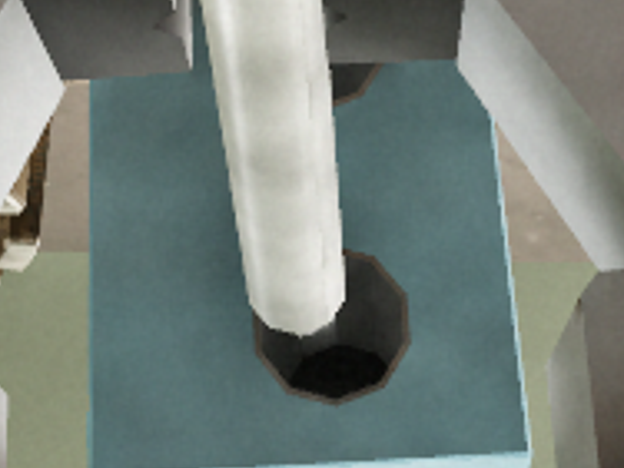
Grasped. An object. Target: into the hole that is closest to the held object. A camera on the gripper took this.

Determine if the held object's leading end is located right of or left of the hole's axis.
Left
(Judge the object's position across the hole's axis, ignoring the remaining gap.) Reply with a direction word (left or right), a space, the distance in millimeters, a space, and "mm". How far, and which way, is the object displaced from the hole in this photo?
left 3 mm
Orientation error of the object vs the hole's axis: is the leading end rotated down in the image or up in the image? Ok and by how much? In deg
Down, 10 degrees
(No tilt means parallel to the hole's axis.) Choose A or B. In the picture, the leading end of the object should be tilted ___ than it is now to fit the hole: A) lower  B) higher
B
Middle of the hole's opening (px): (331,323)
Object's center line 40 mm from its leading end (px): (269,49)
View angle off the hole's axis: 14 degrees
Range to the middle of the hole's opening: 19.1 cm
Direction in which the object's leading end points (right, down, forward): [0.07, 0.66, 0.75]
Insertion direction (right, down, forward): [0.08, 0.51, 0.85]
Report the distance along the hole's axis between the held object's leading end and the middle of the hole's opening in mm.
Unclear when looking along the axis: probably 6 to 26 mm. A side view would settle it.
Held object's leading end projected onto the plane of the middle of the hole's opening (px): (305,330)
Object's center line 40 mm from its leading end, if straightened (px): (267,138)
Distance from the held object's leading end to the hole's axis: 3 mm
